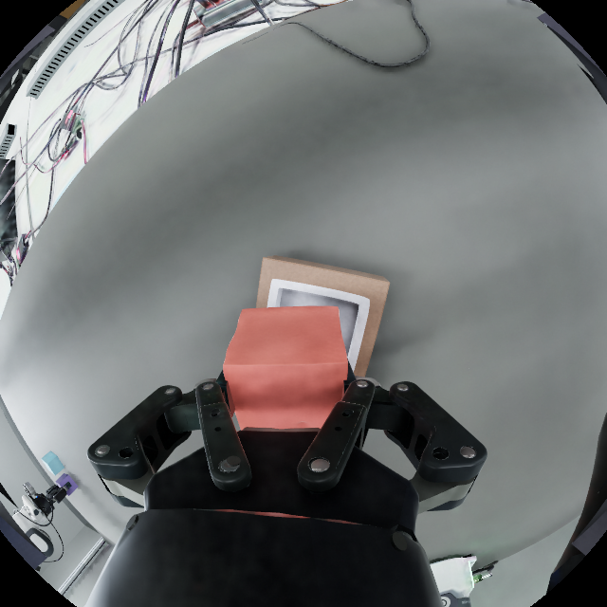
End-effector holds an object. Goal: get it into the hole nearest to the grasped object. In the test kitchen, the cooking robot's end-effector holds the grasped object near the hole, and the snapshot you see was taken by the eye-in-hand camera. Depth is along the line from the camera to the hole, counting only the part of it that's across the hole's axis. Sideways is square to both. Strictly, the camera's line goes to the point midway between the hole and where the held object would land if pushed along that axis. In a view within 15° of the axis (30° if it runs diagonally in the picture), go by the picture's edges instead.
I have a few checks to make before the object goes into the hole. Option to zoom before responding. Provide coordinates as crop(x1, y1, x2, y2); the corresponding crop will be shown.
crop(170, 280, 390, 500)
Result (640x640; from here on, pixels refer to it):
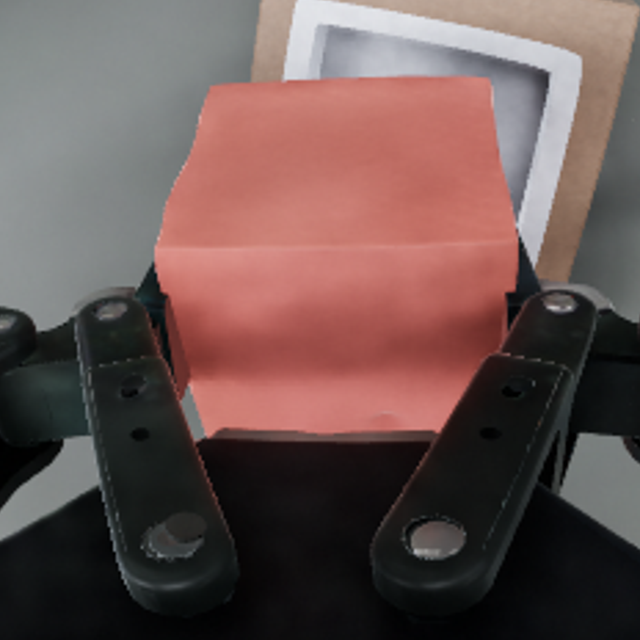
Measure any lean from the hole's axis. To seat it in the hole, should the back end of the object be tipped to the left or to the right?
left
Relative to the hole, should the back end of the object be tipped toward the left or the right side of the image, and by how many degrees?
Toward the left side, 15 degrees
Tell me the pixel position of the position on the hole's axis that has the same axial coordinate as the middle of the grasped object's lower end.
(400, 190)
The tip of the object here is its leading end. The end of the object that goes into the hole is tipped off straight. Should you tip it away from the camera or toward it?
away
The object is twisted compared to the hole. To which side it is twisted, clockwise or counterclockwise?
Counterclockwise
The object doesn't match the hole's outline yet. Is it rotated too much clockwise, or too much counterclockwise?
It's rotated too much counterclockwise.
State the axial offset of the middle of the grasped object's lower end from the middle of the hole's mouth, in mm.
27
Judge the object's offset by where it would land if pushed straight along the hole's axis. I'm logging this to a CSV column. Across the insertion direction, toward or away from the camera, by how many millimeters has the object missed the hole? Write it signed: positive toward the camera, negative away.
-5
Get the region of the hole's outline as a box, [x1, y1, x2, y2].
[285, 19, 560, 276]
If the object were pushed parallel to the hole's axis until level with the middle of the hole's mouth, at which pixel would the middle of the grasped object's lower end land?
(377, 152)
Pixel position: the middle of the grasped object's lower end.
(356, 188)
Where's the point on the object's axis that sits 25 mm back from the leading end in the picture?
(355, 255)
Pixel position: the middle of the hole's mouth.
(415, 153)
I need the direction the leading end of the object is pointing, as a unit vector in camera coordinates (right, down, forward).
[-0.02, -0.44, 0.90]
